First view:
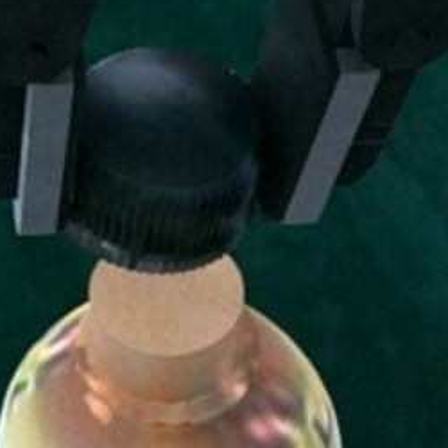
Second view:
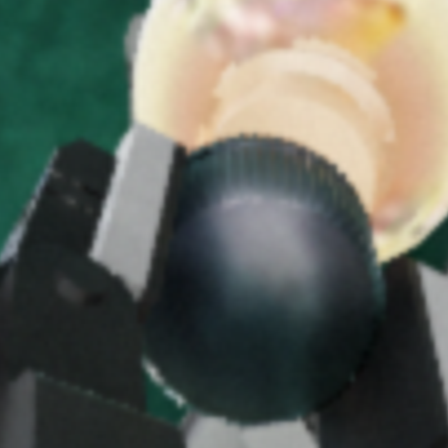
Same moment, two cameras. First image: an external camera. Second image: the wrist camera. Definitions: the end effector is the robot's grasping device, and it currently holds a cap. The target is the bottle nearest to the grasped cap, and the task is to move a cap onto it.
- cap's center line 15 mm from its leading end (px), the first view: [164, 124]
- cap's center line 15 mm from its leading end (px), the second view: [256, 303]
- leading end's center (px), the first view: [152, 193]
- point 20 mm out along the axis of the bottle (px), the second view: [276, 230]
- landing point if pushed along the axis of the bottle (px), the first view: [154, 297]
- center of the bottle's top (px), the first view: [165, 290]
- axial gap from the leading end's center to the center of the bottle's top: 27 mm
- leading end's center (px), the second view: [252, 250]
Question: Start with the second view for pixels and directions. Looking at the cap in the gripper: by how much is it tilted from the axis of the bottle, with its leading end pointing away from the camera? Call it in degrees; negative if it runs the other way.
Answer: -1
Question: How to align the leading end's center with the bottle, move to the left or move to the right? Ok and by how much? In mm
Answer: right, 2 mm
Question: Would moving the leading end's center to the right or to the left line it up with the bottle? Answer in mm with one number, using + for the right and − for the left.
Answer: 2
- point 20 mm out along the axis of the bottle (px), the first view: [165, 216]
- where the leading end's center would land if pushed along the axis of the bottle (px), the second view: [271, 181]
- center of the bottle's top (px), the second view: [287, 182]
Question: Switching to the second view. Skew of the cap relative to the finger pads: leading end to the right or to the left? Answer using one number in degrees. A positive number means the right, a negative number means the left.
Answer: 0
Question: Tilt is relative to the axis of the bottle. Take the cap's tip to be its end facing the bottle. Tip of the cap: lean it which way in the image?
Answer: Right
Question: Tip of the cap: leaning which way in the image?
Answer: Left
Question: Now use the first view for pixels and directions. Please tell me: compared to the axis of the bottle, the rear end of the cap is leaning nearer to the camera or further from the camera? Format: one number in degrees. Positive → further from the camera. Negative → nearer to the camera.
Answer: 2
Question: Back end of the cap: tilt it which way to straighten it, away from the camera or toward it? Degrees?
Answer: Toward the camera, 2°
